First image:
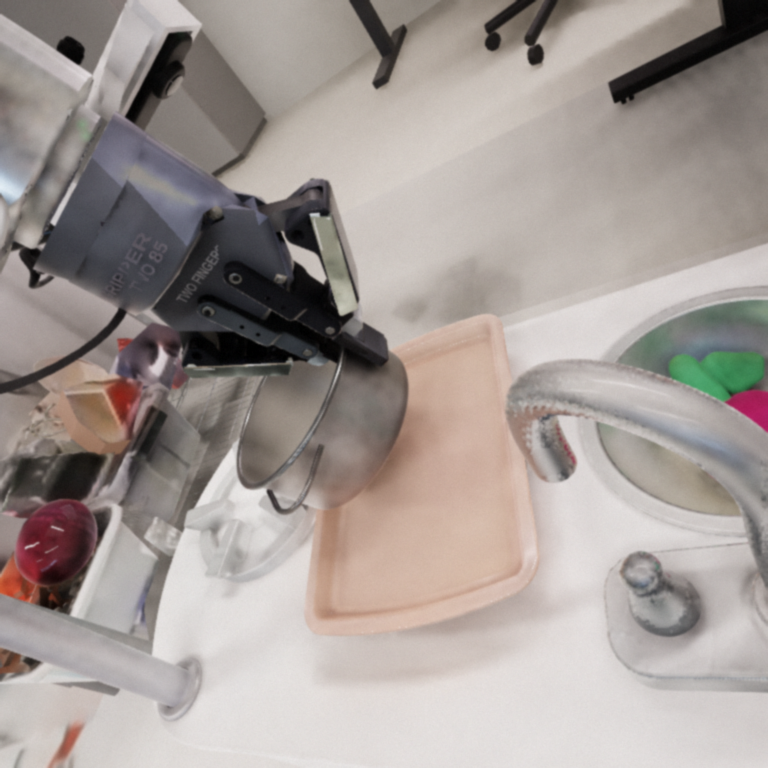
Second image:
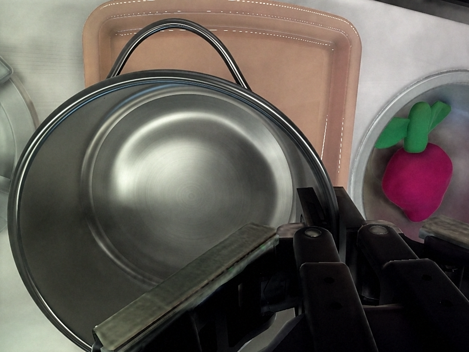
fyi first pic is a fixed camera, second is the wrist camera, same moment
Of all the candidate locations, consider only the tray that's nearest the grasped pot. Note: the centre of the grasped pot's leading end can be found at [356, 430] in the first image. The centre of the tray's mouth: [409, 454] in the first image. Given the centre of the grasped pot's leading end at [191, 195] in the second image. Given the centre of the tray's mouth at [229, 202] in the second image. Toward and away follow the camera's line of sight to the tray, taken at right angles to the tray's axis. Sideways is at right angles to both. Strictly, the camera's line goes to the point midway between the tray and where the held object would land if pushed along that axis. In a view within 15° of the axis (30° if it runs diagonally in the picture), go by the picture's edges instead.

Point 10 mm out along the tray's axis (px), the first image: [401, 447]
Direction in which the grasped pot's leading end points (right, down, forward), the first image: [0.77, 0.44, 0.47]
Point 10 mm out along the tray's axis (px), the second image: [233, 208]
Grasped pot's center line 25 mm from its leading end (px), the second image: [183, 214]
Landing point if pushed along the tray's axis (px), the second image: [184, 181]
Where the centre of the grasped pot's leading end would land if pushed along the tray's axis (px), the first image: [377, 449]
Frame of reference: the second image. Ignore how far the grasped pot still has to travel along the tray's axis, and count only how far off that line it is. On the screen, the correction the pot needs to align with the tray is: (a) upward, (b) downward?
(b) downward
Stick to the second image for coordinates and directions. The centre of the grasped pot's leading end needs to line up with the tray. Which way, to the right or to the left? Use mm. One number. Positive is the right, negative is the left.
26
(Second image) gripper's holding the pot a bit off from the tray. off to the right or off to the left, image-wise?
to the left
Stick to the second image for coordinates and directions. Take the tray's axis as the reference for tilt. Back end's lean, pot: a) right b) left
b
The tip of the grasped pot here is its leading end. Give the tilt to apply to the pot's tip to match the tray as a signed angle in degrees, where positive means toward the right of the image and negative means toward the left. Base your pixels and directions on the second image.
-17°
